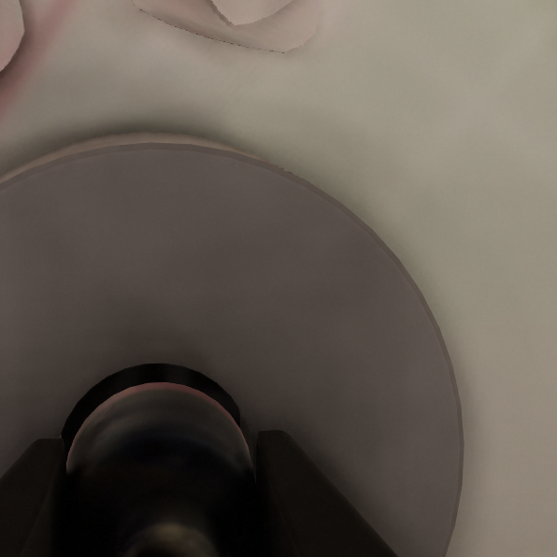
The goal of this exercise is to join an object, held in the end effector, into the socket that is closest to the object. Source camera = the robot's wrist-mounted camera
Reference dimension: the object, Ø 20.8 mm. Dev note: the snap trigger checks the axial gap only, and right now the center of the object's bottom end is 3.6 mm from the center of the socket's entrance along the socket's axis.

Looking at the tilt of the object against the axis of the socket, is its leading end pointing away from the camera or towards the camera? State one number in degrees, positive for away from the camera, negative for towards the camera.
+4.6
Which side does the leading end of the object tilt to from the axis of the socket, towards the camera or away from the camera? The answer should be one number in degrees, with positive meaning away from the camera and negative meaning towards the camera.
+4.6
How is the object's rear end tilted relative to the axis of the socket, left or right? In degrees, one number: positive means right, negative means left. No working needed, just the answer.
-0.8
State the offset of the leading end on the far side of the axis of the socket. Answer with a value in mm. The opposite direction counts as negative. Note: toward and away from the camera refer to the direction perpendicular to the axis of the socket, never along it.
+0.3
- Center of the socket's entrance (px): (155, 461)
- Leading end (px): (159, 476)
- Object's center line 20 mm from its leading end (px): (164, 541)
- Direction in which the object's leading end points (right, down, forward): [-0.07, 0.08, 0.99]
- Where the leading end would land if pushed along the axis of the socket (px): (157, 464)
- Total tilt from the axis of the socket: 4.6 deg
